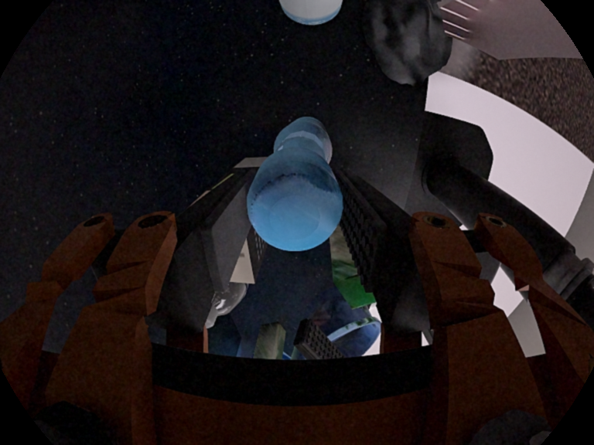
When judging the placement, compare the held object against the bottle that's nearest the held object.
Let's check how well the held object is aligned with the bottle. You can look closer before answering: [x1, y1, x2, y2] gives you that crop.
[220, 90, 360, 230]
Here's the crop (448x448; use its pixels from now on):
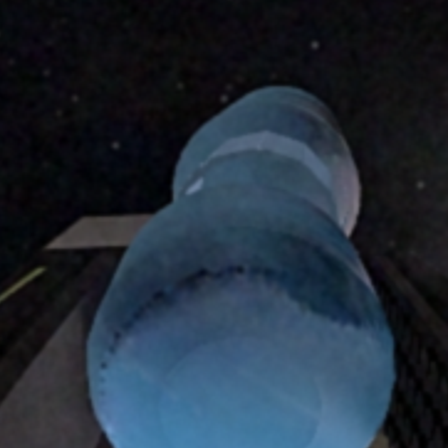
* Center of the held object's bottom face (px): (241, 306)
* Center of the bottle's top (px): (255, 232)
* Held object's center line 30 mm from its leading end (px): (240, 400)
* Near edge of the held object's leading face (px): (274, 186)
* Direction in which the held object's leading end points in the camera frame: [0.00, -0.50, 0.86]
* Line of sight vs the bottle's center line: 14.8°
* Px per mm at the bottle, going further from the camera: 5.0

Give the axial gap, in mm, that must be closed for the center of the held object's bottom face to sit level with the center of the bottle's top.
Unclear from nearly end-on: probably 20 to 35 mm. A look from the side would help.
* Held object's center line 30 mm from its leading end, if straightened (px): (218, 396)
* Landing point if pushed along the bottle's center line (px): (255, 251)

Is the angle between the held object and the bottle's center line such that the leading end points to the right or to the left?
Left

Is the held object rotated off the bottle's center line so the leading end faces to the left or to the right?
Left

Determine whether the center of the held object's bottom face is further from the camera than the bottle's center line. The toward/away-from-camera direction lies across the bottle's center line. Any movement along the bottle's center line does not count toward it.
Yes

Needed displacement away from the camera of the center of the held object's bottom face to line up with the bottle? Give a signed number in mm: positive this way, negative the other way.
-4
